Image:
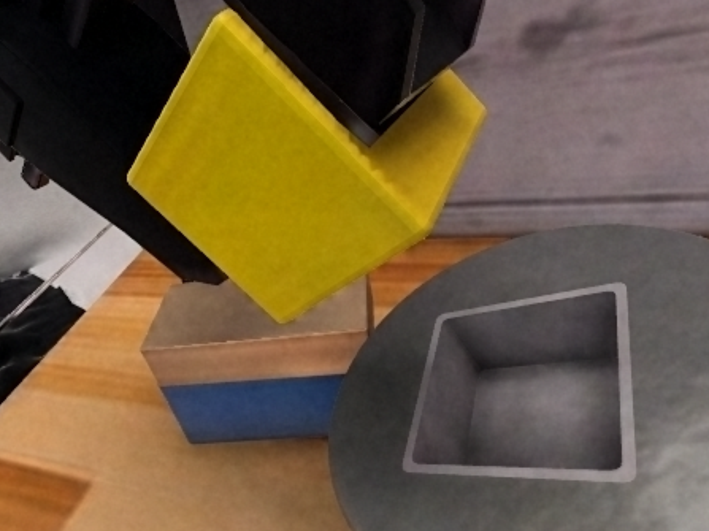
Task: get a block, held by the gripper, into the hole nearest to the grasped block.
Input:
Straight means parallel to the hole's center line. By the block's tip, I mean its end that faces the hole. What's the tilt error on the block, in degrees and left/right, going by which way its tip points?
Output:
9° right

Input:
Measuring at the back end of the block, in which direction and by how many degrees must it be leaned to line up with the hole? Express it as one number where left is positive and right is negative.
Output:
-9°

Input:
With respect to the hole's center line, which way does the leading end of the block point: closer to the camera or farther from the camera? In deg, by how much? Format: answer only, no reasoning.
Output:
15° closer

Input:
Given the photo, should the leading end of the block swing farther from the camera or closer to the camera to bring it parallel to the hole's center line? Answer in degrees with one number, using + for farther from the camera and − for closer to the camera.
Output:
+15

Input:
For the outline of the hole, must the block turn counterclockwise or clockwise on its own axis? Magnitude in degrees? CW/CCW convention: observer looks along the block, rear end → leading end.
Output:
0°

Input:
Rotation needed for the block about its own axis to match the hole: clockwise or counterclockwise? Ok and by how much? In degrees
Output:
0°

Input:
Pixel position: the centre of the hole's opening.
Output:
[511, 377]

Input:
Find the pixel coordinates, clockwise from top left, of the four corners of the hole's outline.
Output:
[442, 319], [615, 289], [622, 471], [410, 463]

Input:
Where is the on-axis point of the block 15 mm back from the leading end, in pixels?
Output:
[304, 142]

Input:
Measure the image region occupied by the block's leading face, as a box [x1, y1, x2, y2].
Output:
[280, 110, 492, 329]

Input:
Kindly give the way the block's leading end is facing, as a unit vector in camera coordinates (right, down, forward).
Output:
[0.72, 0.68, 0.15]

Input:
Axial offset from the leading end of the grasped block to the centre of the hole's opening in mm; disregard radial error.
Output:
37.4 mm

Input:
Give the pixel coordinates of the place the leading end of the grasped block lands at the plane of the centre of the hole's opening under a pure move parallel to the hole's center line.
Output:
[499, 385]

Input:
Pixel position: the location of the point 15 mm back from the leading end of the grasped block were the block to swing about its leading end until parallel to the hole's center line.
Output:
[320, 133]
